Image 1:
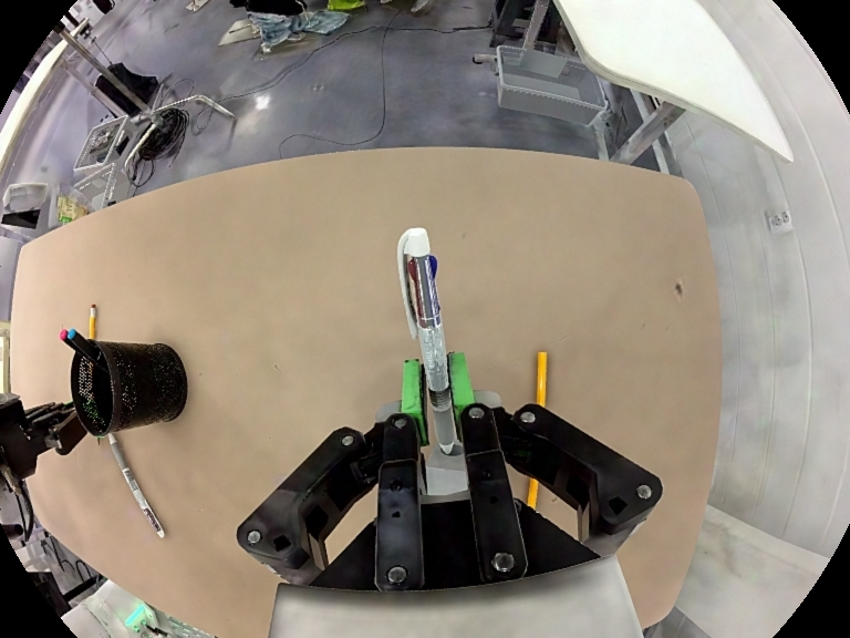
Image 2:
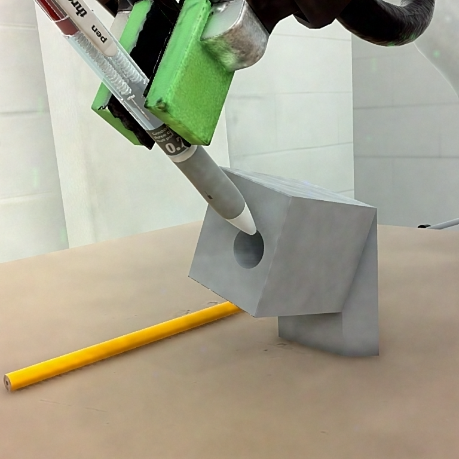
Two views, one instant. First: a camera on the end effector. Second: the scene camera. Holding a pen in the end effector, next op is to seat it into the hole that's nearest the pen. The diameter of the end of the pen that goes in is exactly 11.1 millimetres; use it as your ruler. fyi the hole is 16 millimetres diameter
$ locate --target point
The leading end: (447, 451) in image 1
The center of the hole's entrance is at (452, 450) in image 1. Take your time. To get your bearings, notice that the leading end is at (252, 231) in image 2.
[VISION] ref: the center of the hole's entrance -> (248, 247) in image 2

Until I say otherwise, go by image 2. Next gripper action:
Swing the pen's tail end 28.8 degrees toward the bottom of the picture and 10.5 degrees further from the camera, pivoting on its leading end. Shift the pen 6.3 mm toward the bottom of the picture and 3.9 mm further from the camera. Then slide it straight in.
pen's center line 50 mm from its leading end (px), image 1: (441, 403)
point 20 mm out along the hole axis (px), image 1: (453, 423)
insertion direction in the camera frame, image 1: [-0.01, 0.99, 0.12]
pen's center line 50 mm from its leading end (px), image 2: (183, 149)
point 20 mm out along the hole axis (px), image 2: (210, 246)
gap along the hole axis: 2.4 mm
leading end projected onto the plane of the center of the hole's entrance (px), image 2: (256, 231)
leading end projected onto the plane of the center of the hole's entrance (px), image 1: (447, 455)
